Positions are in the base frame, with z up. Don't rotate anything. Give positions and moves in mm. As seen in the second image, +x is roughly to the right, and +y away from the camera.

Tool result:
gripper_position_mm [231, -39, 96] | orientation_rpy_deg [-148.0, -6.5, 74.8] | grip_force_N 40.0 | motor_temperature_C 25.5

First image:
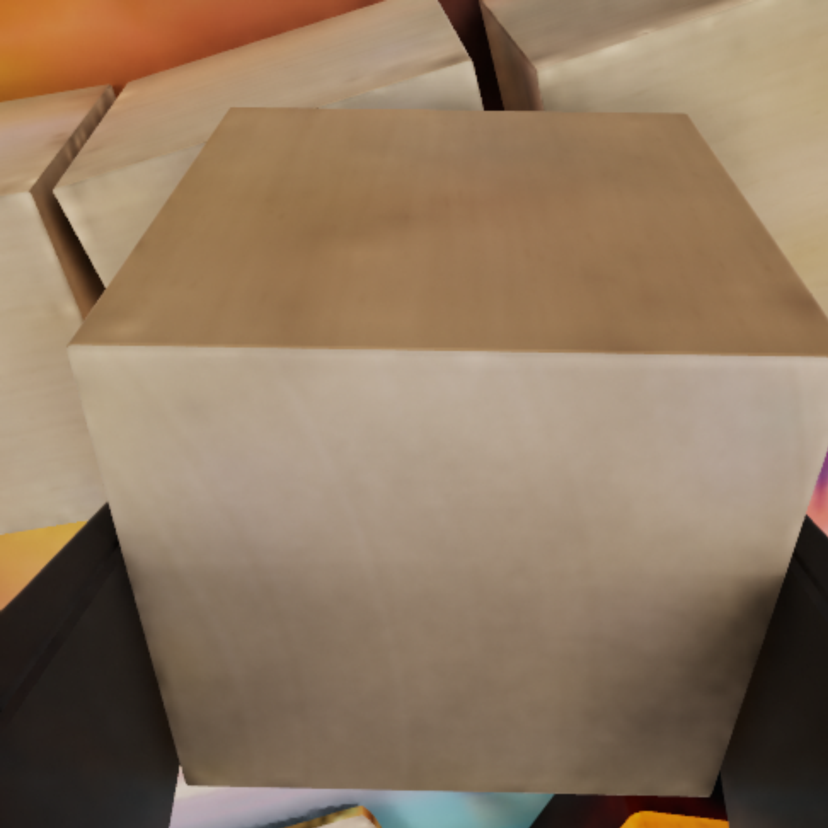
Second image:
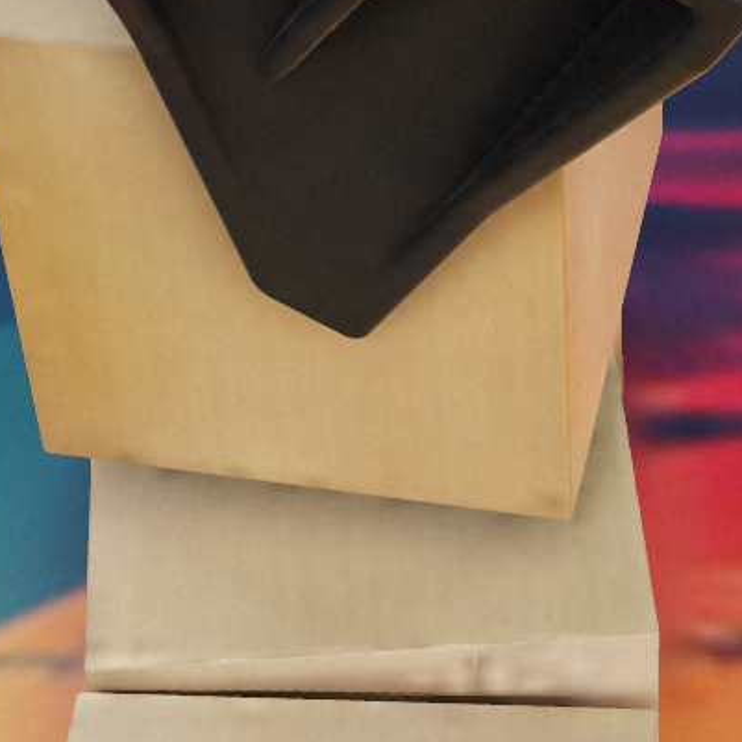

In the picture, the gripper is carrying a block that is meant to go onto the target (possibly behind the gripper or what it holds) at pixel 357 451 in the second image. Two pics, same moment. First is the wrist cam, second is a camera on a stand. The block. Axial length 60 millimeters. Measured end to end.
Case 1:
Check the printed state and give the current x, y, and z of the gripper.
[231, -39, 96]
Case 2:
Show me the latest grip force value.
40.0 N
